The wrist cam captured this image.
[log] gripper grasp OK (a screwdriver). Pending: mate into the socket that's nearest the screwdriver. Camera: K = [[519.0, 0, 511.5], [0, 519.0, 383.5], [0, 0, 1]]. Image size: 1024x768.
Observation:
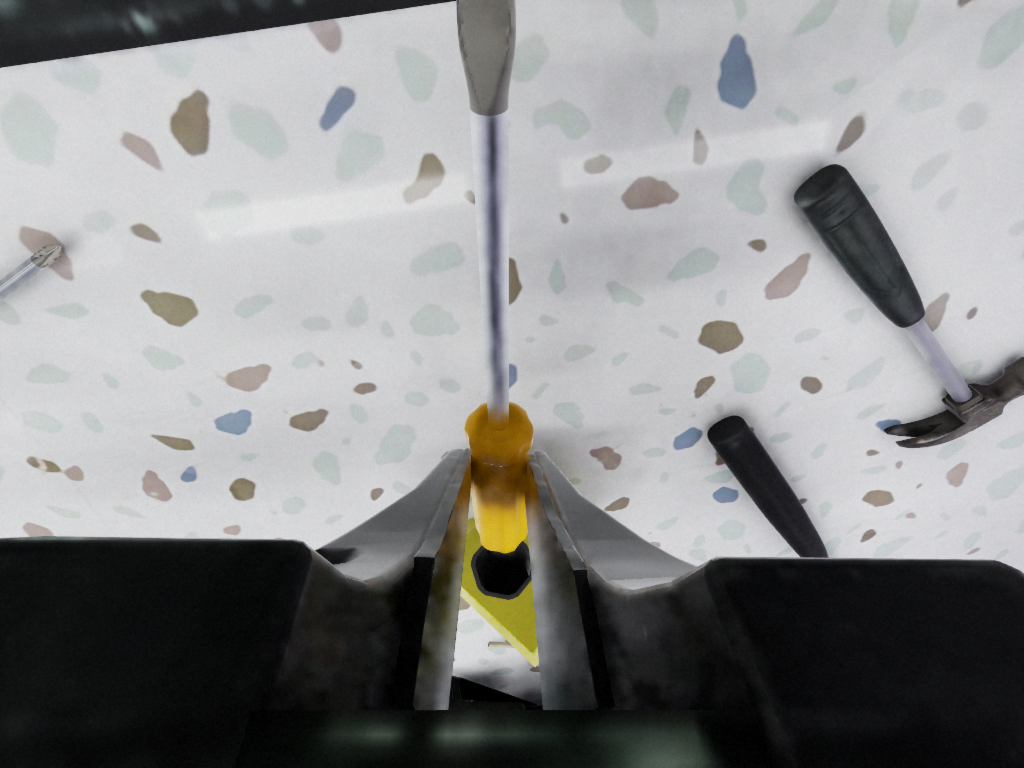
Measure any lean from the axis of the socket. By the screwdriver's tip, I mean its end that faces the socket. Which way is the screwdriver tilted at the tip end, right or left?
Left
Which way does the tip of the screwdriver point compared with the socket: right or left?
Left
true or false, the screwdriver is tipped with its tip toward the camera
true
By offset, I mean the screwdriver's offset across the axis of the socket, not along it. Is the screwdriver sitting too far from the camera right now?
Yes
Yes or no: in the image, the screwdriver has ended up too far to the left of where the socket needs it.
No
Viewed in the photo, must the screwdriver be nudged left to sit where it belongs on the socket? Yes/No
Yes
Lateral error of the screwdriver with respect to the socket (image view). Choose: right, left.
Right
